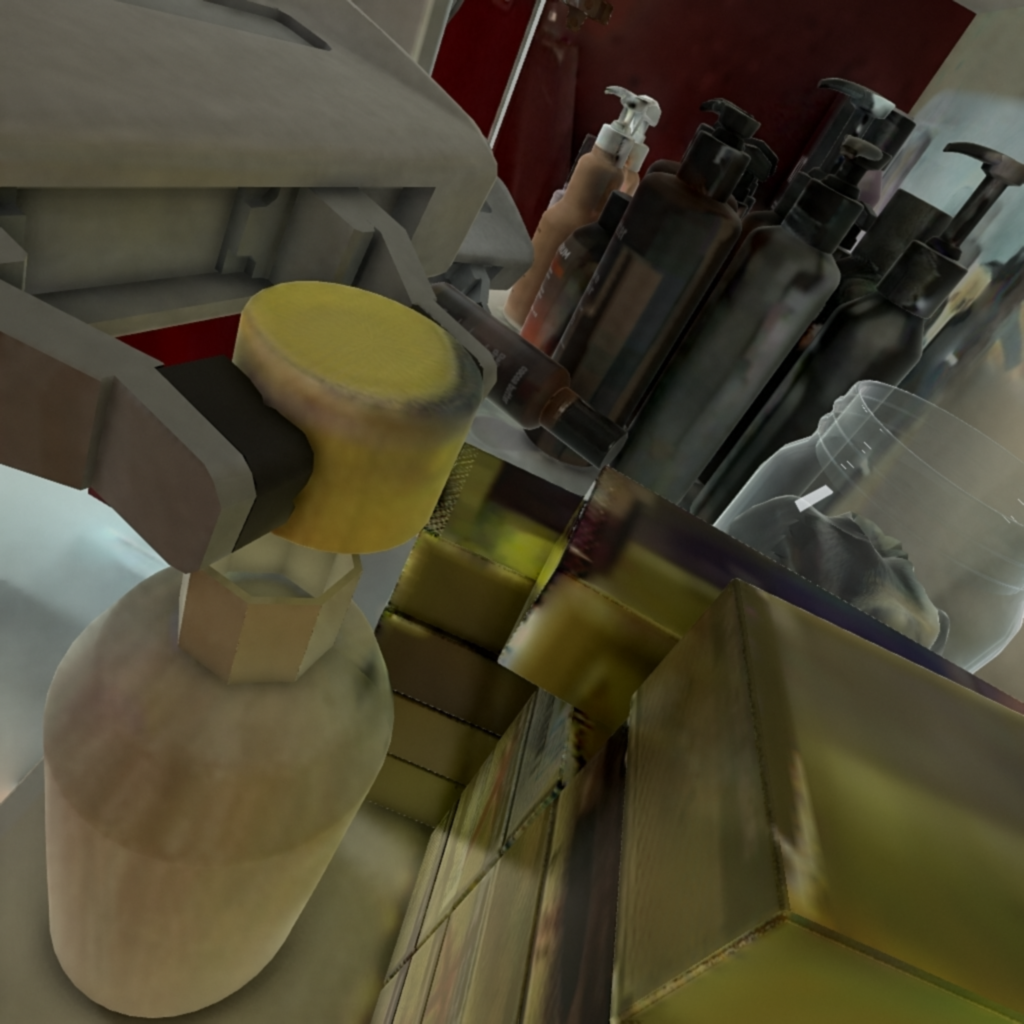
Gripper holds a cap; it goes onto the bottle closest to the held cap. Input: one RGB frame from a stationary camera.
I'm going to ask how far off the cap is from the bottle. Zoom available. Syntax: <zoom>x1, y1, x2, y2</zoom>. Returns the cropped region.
<zoom>60, 300, 480, 720</zoom>
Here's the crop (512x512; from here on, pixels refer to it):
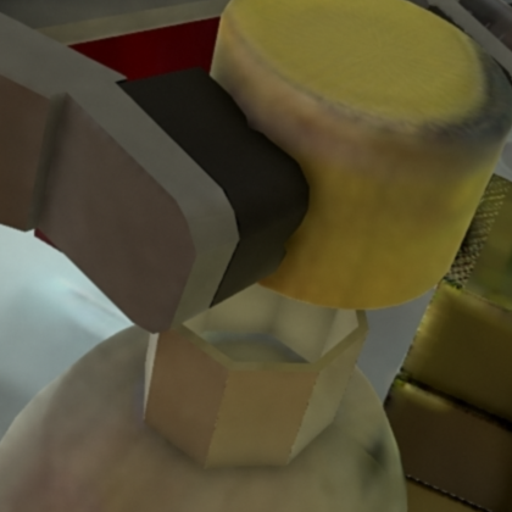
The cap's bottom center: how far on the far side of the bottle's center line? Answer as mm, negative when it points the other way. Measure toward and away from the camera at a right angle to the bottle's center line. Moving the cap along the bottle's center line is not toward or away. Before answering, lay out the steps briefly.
Bottom at (328, 218), bottle at (267, 295)
Gap along the axis ≈ 14.6 mm
Pushed straight on, it lands at (303, 296)
Its miss has a component of 7.7 px to the far side
Scale that way ≈ 5.11 px/mm
Offset = 7.7 / 5.11 = 1.5 mm
So: +1.5
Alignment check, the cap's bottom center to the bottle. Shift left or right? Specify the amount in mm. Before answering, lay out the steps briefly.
Bottom at (328, 218), bottle at (267, 295)
Gap along the axis ≈ 14.6 mm
Pushed straight on, it lands at (303, 296)
Its miss has a component of 34.7 px right
Scale that way ≈ 7.58 px/mm
Offset = 34.7 / 7.58 = 4.6 mm
So: Left, 4.6 mm
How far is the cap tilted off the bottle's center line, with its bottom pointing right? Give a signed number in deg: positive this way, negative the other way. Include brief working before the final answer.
Bottom at (328, 218)
20 mm back along its center line: (370, 89)
If it were straight, that would be at (369, 88)
The difference has a component of 1.3 px right
At about 9.02 px/mm, that's 1.3 / 9.02 = 0.1 mm
Its top leans asin(0.1 / 20) = 0° that way
So: 0
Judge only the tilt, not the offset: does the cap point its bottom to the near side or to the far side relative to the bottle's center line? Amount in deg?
0 degrees
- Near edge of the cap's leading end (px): (304, 309)
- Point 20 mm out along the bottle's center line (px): (299, 181)
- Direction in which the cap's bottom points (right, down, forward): [-0.40, 0.71, 0.58]
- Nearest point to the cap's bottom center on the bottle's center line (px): (290, 214)
